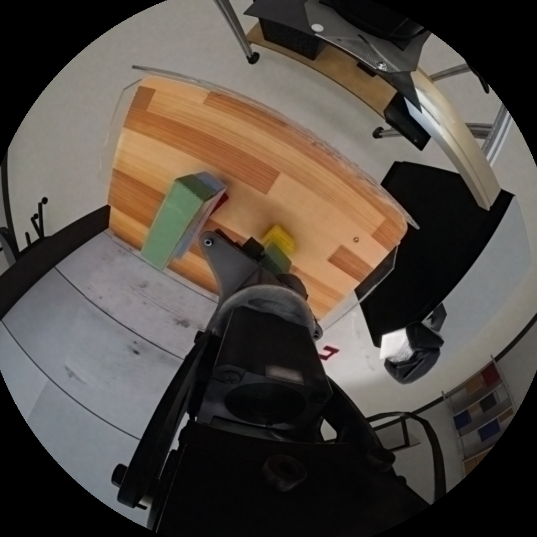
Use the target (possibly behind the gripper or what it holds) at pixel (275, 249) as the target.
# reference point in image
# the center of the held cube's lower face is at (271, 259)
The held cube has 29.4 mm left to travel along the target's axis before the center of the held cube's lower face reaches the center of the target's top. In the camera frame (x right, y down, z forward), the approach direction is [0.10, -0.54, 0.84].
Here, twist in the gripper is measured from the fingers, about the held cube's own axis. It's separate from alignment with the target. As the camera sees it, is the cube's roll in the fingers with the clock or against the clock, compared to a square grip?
with the clock
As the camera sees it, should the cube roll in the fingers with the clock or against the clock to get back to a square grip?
against the clock
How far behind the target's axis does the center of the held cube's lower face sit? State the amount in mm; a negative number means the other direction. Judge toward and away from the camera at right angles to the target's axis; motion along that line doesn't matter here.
-4.2
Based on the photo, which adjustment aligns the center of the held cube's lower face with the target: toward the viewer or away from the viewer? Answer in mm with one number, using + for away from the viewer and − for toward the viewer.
4.2
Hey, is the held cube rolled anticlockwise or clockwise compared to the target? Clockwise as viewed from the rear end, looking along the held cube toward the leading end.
clockwise
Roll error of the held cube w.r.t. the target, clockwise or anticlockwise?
clockwise
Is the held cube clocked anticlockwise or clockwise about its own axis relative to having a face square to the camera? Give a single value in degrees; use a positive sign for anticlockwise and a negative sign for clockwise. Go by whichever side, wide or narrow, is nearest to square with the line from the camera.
-24
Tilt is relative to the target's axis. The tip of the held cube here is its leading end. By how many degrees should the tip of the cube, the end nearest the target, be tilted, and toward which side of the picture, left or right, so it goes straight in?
9° to the left
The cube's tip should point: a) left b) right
a
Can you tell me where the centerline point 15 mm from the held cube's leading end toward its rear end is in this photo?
(267, 267)
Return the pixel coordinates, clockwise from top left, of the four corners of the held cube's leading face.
(251, 256), (273, 239), (292, 262), (270, 277)
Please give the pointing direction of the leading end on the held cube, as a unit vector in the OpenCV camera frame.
[0.24, -0.49, 0.84]
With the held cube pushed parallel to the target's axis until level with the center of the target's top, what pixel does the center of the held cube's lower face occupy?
(273, 245)
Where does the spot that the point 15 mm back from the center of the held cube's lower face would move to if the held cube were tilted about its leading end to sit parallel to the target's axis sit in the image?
(270, 268)
